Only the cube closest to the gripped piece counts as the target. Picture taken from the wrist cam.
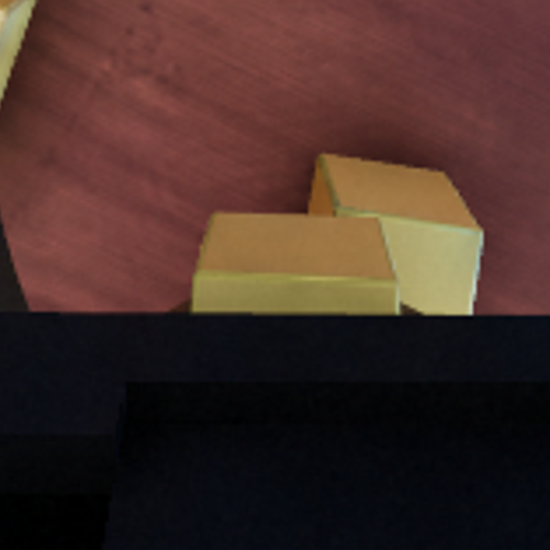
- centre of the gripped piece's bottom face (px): [292, 302]
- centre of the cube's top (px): [397, 301]
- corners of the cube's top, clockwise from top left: [333, 206], [486, 229], [461, 396], [306, 375]
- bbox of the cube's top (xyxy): [306, 206, 486, 396]
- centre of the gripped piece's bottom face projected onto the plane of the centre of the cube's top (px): [288, 278]

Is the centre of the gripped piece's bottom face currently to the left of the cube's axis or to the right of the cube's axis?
left

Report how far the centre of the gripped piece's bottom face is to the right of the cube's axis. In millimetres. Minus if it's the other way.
-18.1

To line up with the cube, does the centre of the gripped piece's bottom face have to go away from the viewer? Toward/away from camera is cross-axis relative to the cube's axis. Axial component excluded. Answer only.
yes

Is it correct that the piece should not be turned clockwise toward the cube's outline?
No

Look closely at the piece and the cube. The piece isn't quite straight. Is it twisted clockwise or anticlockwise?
anticlockwise

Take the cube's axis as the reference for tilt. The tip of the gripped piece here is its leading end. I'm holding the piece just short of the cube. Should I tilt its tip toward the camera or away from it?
Toward the camera.

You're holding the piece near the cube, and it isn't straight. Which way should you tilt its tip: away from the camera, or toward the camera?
toward
